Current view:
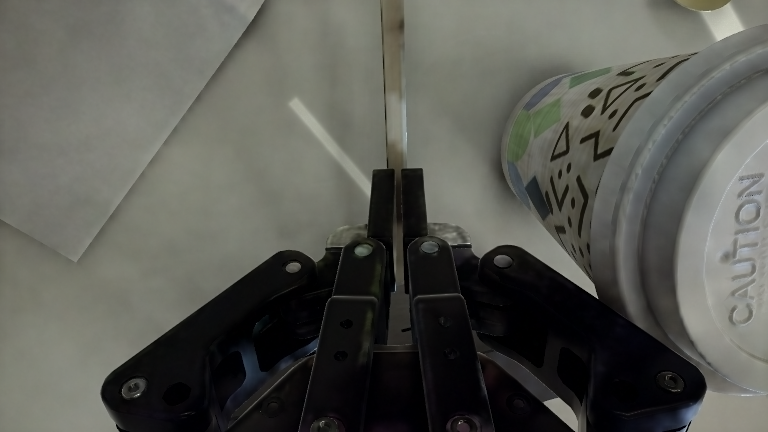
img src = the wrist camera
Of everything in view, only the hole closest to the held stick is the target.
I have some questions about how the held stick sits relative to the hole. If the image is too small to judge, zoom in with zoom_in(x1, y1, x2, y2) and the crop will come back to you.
zoom_in(290, 180, 480, 370)
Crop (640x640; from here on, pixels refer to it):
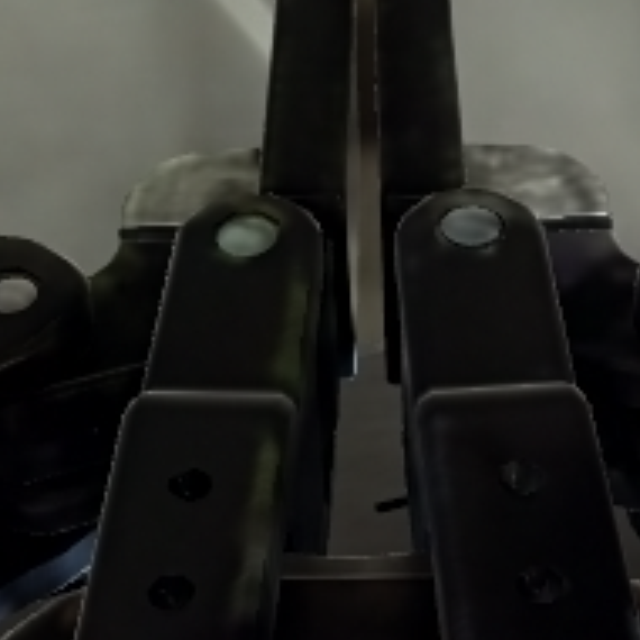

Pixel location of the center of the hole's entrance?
[411, 500]

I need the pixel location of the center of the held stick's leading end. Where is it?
[372, 340]

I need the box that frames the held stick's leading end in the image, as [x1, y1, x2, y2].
[340, 330, 405, 349]

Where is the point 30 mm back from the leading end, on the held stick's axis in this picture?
[365, 71]

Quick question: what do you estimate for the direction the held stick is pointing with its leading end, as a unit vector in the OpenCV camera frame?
[0.04, 0.92, 0.39]

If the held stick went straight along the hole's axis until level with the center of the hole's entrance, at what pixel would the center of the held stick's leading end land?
[402, 492]

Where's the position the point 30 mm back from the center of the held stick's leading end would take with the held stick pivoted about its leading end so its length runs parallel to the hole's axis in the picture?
[319, 67]

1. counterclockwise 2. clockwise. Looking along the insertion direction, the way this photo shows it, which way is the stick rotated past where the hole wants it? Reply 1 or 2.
1

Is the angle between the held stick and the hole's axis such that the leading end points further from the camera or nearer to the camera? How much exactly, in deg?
Further, 6 degrees

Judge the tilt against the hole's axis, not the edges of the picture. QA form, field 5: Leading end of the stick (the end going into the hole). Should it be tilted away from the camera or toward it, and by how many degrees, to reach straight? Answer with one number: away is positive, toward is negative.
-6°

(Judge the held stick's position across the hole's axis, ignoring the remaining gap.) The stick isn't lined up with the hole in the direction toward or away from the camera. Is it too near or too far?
Too far

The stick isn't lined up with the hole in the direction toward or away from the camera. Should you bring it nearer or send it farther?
Nearer

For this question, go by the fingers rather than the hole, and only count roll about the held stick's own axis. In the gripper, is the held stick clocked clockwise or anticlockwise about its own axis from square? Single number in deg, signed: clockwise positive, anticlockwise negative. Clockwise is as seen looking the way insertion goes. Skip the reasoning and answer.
-22

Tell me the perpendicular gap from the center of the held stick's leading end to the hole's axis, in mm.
2.1 mm
